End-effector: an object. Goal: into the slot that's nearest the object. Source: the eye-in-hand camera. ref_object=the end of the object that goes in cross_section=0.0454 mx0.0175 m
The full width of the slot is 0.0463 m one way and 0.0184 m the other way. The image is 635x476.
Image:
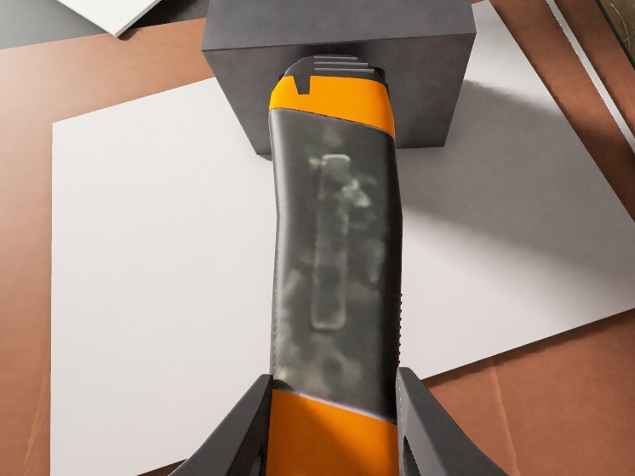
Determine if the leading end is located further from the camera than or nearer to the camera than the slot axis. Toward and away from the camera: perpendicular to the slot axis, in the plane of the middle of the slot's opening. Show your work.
Leading end at [332, 65], slot at [332, 82]
Gap along the axis ≈ 2.0 mm
Pushed straight in, it lands at [332, 61]
Its miss has a component of 20.8 px nearer to the camera
Scale that way ≈ 1.61 px/mm
Offset = 20.8 / 1.61 = 12.9 mm
So: Nearer

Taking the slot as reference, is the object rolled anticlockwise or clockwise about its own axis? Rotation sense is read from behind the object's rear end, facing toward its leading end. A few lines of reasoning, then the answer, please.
Across its leading end, its midline runs from [302, 65] to [362, 65]
Matched to the slot, that would run from [303, 67] to [362, 63]
So it's rolled about 4° clockwise
So: Clockwise

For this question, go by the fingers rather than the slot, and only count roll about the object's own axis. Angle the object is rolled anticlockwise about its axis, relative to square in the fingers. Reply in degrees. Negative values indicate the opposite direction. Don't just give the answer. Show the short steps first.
Across its leading end, its midline runs from [302, 65] to [362, 65]
Square in the fingers, that would run from [302, 64] to [362, 65]
So it's rolled about 2° anticlockwise
So: 2

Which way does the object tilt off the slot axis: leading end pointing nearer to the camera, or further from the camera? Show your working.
Leading end at [332, 65]
50 mm back along its center line: [330, 169]
If it were straight, that would be at [332, 176]
The difference has a component of 6.1 px nearer to the camera
At about 1.31 px/mm, that's 6.1 / 1.31 = 4.7 mm
Its rear end leans asin(4.7 / 50) = 5° that way, so its leading end points further from the camera
So: Further

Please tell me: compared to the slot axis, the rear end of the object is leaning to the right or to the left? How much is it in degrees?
0°
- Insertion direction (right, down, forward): [0.00, -0.91, 0.42]
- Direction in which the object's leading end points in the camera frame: [0.00, -0.86, 0.50]
